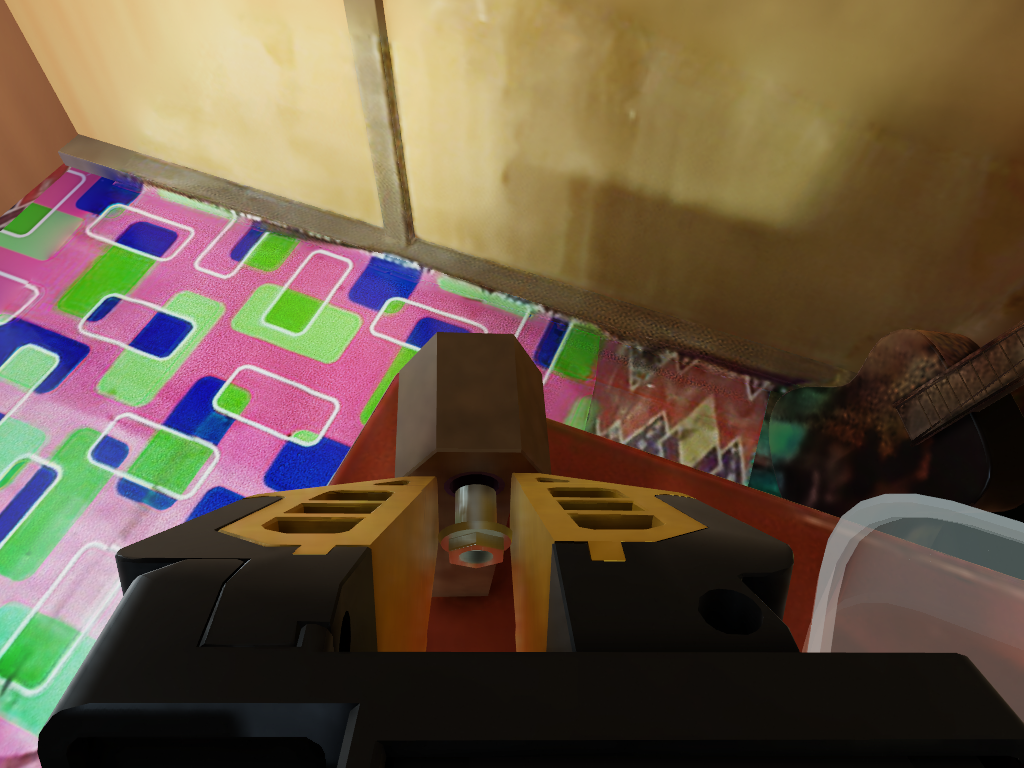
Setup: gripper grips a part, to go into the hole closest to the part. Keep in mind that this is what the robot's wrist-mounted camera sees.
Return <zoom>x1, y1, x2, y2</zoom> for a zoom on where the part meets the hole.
<zoom>400, 450, 560, 610</zoom>
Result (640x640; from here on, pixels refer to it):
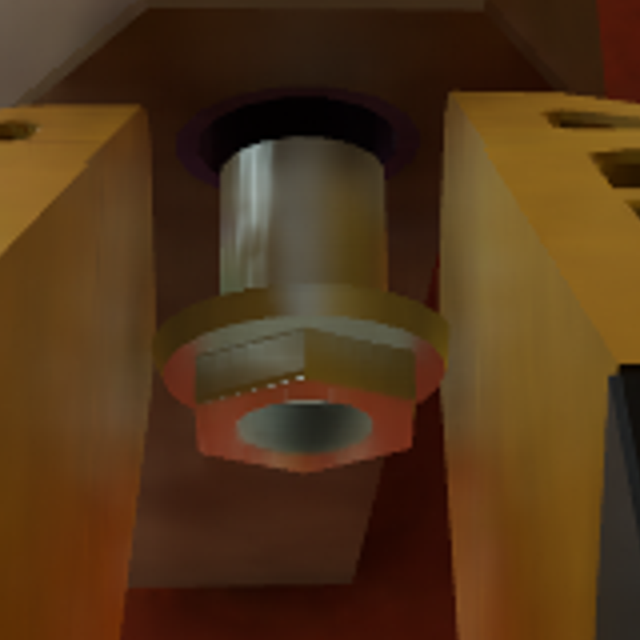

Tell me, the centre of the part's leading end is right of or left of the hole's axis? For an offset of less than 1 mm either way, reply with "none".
none

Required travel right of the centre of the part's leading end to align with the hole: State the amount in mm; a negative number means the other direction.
-0.2

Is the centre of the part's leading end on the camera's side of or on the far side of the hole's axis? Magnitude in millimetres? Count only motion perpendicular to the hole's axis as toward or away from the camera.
2.7 mm to the camera's side

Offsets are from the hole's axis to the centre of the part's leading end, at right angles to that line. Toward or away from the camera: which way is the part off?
Toward the camera
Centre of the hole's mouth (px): (297, 145)
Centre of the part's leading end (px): (302, 175)
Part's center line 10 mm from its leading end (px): (304, 368)
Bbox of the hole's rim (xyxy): [197, 97, 398, 190]
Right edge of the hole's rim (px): (398, 141)
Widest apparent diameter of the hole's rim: 201 px
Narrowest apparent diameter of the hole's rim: 93 px
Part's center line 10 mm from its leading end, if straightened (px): (307, 367)
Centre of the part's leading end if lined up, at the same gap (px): (299, 199)
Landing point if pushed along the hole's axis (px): (300, 119)
